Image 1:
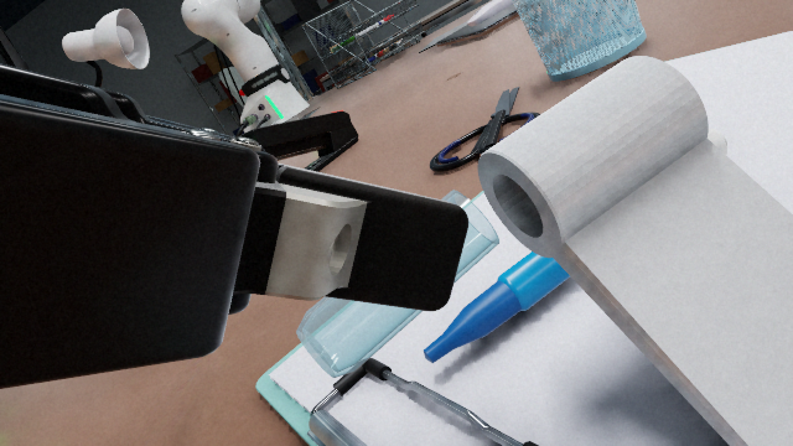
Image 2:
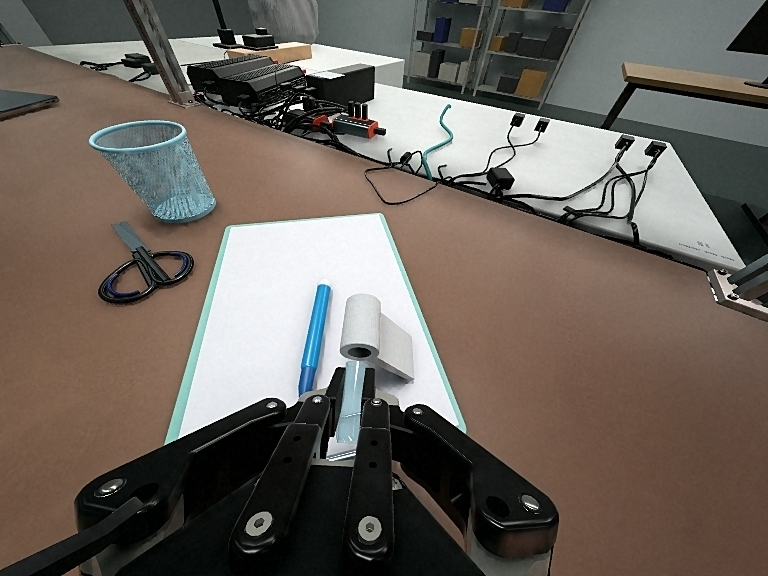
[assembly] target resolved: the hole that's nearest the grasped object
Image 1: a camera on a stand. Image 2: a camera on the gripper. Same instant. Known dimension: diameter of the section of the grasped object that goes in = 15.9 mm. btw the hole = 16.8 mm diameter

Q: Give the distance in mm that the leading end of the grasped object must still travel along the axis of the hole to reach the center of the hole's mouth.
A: 9.9 mm

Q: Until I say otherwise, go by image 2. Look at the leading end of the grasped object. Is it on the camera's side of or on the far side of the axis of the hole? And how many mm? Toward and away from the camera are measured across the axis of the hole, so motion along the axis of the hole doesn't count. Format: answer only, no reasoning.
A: camera's side, 3.3 mm

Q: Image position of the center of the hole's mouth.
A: [359, 352]

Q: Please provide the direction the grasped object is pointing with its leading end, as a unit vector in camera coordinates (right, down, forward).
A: [0.06, -0.84, 0.54]

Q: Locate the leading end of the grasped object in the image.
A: [357, 364]

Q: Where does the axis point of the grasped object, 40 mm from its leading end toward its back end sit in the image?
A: [349, 433]

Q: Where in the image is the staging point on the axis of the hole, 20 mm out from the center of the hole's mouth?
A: [357, 381]

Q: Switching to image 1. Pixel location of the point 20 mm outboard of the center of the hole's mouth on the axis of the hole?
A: [445, 255]

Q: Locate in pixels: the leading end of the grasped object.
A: [474, 217]

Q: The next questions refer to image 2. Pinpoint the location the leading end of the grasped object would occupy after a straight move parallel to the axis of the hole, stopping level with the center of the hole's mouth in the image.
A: [358, 350]

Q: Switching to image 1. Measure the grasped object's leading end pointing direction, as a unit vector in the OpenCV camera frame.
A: [0.76, -0.64, 0.11]

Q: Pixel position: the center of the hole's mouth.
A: [516, 206]

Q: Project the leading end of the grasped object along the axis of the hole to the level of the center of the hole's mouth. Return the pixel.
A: [509, 193]

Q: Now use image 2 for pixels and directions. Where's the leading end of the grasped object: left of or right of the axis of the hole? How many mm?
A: left, 0.7 mm

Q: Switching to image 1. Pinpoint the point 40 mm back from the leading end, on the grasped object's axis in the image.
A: [334, 338]

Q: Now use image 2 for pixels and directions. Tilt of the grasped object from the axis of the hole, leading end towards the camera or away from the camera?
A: towards
